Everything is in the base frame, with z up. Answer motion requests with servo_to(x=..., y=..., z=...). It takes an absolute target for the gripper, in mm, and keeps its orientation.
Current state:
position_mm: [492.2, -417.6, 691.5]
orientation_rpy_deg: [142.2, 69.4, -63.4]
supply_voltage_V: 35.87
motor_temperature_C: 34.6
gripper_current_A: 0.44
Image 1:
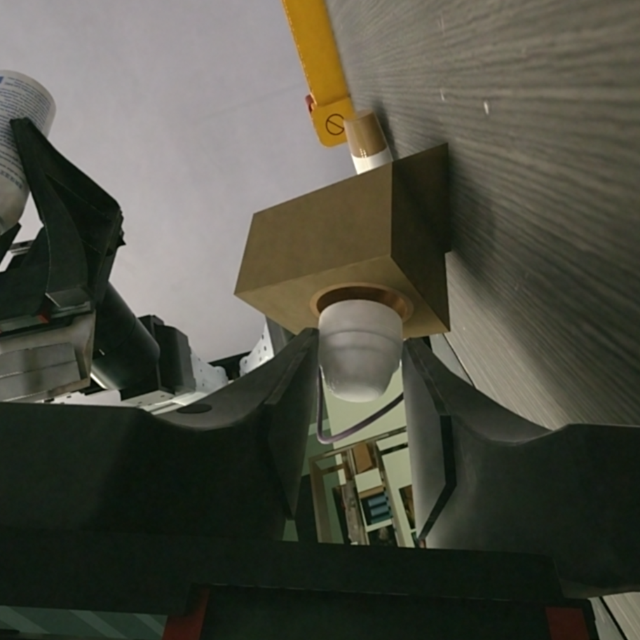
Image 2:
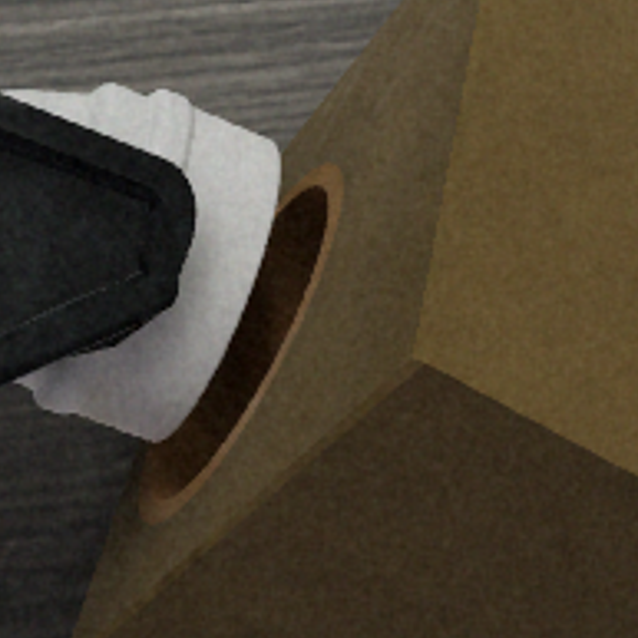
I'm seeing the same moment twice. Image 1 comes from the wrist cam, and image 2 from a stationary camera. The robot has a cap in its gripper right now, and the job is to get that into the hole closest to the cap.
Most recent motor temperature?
34.6 C

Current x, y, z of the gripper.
[492.2, -417.6, 691.5]
